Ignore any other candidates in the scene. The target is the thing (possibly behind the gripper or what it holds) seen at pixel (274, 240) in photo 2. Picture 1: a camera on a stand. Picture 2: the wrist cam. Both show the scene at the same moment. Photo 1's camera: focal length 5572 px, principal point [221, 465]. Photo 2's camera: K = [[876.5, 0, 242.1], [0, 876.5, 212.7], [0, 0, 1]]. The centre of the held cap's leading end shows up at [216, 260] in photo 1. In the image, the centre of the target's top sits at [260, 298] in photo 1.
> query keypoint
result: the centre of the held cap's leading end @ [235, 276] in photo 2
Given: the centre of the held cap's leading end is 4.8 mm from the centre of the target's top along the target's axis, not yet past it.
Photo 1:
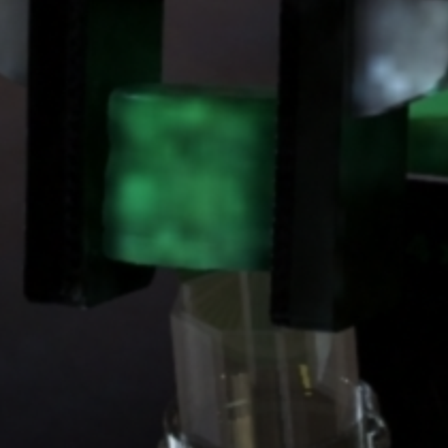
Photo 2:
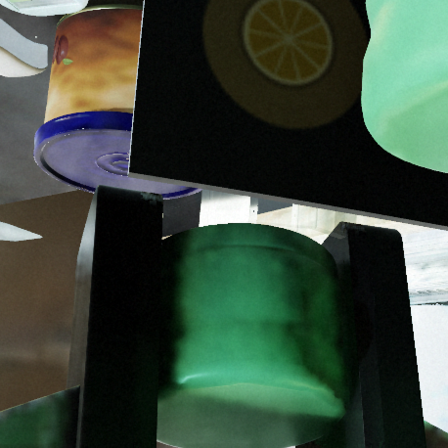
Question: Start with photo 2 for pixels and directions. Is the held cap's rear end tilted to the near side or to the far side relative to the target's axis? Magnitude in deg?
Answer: 20° to the near side

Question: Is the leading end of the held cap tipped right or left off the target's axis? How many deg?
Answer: 5° left

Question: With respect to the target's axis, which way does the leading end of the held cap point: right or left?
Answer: Left

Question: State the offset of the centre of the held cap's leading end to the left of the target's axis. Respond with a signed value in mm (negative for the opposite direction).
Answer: 5

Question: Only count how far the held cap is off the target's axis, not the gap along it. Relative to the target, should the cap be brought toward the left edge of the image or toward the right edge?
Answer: It should be brought toward the right edge.
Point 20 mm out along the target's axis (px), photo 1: [246, 131]
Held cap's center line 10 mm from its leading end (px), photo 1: [220, 169]
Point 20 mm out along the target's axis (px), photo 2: [264, 403]
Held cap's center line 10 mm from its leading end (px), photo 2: [237, 350]
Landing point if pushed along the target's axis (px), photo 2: [238, 237]
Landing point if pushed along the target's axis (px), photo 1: [220, 299]
